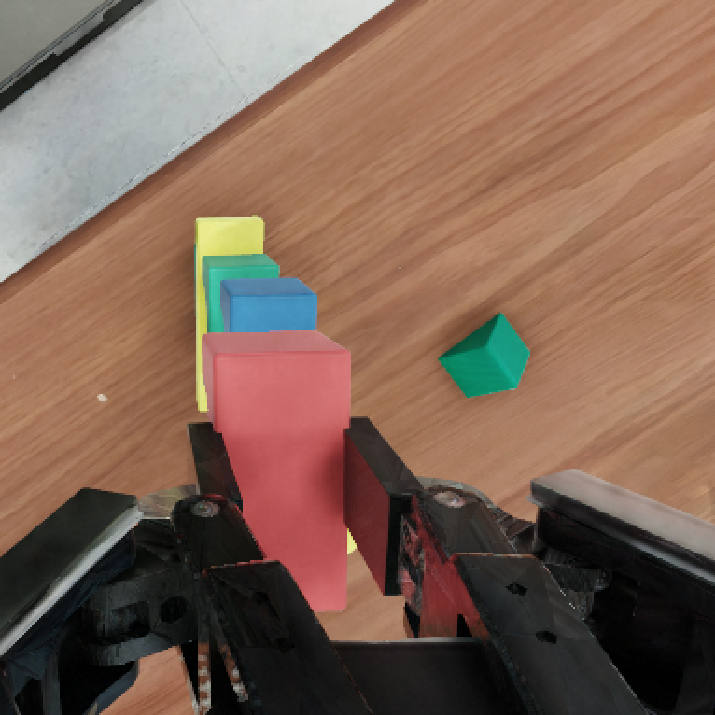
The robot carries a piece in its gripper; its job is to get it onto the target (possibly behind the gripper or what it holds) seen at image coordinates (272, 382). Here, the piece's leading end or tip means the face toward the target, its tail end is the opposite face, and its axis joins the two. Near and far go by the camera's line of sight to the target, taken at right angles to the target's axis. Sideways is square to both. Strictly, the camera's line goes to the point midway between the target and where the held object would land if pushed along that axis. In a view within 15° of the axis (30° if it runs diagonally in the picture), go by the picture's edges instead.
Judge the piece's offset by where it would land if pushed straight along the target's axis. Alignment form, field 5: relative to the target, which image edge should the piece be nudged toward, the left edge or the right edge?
Right edge
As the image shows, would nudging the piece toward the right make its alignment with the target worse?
No
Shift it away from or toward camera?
Away
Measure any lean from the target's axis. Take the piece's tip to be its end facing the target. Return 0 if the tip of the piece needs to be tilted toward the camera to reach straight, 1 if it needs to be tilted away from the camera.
0
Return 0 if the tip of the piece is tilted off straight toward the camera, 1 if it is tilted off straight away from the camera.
1
